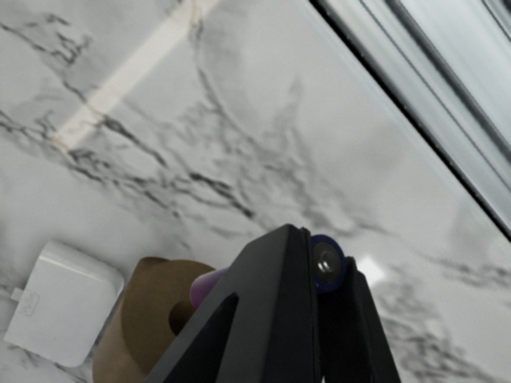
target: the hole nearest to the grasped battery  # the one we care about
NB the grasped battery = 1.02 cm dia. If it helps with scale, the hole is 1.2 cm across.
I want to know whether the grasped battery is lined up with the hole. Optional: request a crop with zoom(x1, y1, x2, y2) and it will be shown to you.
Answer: zoom(110, 240, 250, 380)
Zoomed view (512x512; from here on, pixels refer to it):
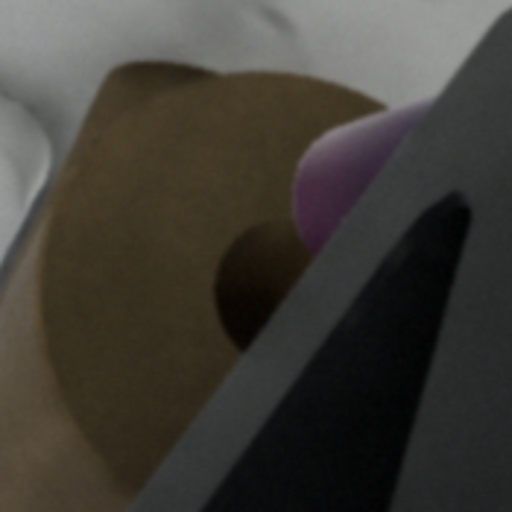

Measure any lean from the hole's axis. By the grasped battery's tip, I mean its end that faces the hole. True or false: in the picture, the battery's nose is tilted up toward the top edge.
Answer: True

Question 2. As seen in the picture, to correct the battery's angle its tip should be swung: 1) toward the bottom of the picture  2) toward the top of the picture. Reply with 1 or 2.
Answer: 1

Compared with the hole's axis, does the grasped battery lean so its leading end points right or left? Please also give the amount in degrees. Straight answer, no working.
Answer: Left, 11.0°

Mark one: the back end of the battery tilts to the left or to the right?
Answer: right

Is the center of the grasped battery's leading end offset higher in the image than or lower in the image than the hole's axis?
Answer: Lower

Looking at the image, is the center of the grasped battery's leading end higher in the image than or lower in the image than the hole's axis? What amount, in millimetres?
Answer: Lower, 1 mm
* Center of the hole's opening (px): (292, 295)
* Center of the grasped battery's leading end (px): (355, 203)
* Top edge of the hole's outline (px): (298, 220)
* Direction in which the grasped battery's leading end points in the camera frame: [-0.56, 0.30, 0.77]
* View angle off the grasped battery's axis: 30.0°
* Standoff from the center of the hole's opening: 19 mm
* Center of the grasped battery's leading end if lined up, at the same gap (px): (380, 191)
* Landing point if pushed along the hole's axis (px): (269, 306)
